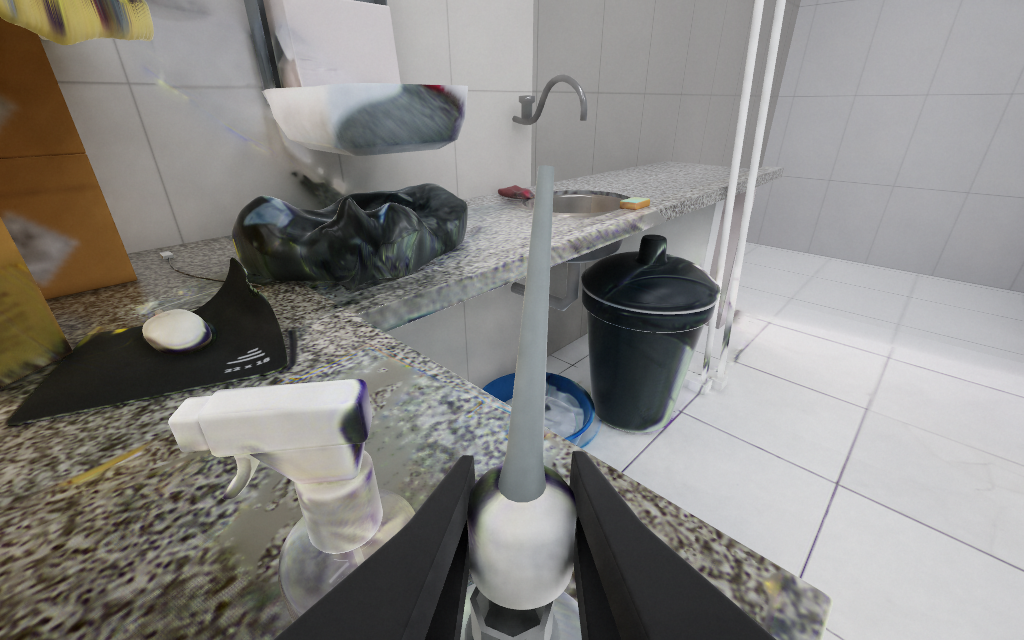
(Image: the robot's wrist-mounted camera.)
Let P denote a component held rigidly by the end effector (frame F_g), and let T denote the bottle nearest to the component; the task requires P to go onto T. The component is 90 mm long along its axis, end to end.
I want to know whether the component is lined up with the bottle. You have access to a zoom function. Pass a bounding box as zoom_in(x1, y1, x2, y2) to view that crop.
zoom_in(380, 240, 780, 640)
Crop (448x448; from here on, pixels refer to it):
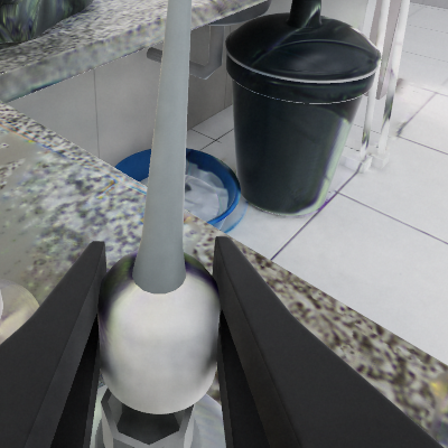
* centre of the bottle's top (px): (147, 400)
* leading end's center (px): (158, 357)
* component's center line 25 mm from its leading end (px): (159, 266)
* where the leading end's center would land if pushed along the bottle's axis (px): (157, 376)
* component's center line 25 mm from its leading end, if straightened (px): (159, 273)

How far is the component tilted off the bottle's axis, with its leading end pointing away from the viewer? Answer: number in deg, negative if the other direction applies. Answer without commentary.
-4

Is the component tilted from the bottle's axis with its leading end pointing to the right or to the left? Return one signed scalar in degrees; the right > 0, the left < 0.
0

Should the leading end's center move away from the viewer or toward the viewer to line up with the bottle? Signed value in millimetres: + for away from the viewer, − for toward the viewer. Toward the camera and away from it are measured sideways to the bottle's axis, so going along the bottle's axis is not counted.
-5.4
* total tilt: 4 degrees
